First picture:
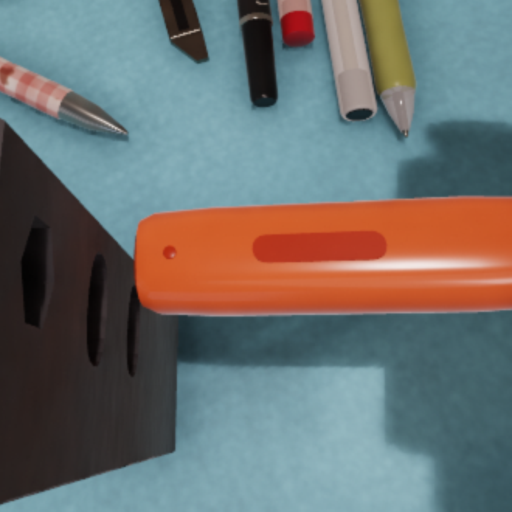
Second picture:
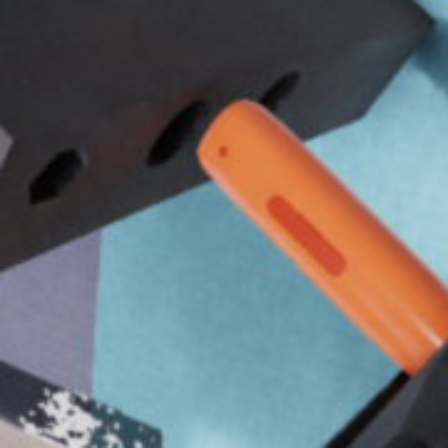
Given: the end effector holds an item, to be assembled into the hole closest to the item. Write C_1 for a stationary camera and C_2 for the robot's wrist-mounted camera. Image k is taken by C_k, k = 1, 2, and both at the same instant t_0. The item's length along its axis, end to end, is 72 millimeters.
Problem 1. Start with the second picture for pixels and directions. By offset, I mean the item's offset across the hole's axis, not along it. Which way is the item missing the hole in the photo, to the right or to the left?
It's missing it to the right.

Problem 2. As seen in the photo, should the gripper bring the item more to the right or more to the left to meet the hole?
It should bring it more to the left.

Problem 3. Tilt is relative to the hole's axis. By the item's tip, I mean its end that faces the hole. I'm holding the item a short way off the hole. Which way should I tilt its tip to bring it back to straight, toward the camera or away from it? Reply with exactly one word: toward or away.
toward

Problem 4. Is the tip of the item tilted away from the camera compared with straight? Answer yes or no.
yes

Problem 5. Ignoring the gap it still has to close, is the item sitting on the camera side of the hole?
Yes

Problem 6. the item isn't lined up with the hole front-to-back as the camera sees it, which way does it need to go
back, away from the camera

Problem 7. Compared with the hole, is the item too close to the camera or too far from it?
Too close
